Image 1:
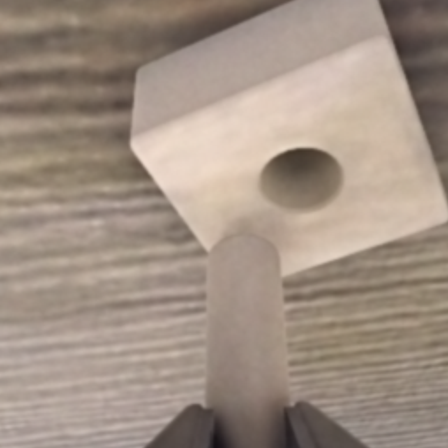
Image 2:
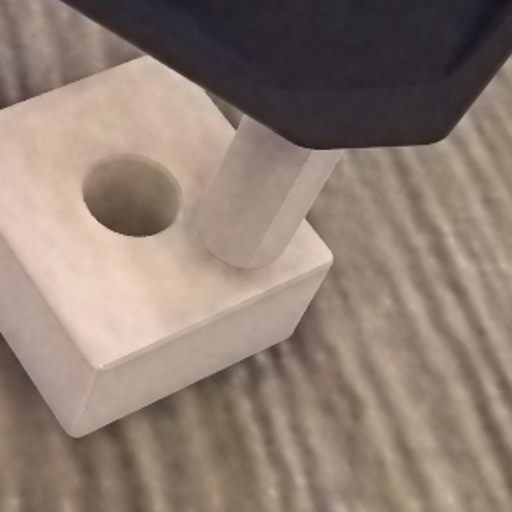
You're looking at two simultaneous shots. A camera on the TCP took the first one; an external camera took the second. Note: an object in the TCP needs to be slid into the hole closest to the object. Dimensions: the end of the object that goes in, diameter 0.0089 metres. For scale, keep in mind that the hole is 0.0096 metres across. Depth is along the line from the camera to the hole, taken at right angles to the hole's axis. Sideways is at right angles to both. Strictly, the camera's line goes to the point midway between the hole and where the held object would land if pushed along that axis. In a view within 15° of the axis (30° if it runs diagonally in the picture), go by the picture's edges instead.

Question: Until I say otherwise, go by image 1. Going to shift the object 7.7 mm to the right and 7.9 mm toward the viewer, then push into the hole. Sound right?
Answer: Yes. It's already straight, so go ahead.
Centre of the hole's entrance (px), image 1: (301, 183)
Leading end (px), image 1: (243, 257)
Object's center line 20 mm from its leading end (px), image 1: (246, 397)
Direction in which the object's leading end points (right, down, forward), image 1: [-0.05, -0.73, 0.68]
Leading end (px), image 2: (240, 232)
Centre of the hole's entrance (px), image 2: (133, 192)
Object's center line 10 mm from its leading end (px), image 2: (271, 173)
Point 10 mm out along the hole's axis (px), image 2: (154, 131)
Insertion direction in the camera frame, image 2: [-0.08, 0.60, 0.80]
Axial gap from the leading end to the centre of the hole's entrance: 3.2 mm
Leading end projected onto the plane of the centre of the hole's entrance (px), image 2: (231, 250)
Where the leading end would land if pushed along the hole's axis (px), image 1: (242, 238)
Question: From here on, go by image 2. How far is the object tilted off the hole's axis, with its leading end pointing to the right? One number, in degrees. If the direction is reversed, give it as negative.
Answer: -1
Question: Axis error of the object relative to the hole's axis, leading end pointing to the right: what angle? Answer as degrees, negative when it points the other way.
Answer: -1
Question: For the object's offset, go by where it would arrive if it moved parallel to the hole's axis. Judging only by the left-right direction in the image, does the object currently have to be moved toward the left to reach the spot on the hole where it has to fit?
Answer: Yes
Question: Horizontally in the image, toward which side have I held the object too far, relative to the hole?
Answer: The right.
